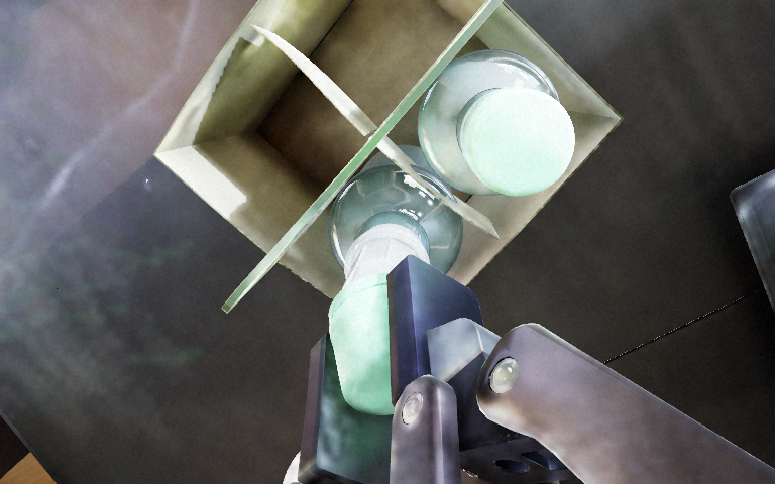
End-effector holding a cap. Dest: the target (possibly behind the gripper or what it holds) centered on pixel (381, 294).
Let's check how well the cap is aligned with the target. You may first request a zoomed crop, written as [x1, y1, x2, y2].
[280, 240, 440, 400]
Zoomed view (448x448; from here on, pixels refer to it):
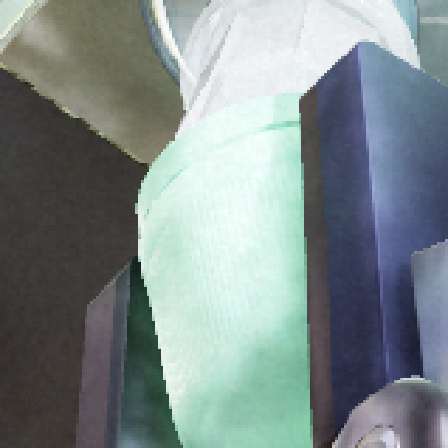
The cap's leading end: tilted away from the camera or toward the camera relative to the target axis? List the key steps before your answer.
Leading end at (277, 189)
10 mm back along its center line: (301, 279)
If it were straight, that would be at (267, 235)
The difference has a component of 44.4 px away from the camera
At about 11.14 px/mm, that's 44.4 / 11.14 = 4.0 mm
Its tail end leans asin(4.0 / 10) = 24° that way, so its leading end points toward the camera
=> Toward
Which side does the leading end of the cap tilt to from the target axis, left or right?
Left
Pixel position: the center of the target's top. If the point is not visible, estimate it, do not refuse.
(285, 152)
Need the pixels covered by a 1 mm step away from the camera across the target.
10.1
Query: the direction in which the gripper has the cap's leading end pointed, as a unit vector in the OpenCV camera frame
[-0.21, -0.67, 0.71]
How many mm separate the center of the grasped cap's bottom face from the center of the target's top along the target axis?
8.3 mm
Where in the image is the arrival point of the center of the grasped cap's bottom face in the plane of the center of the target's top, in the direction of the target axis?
(284, 155)
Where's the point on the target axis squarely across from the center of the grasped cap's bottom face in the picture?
(277, 185)
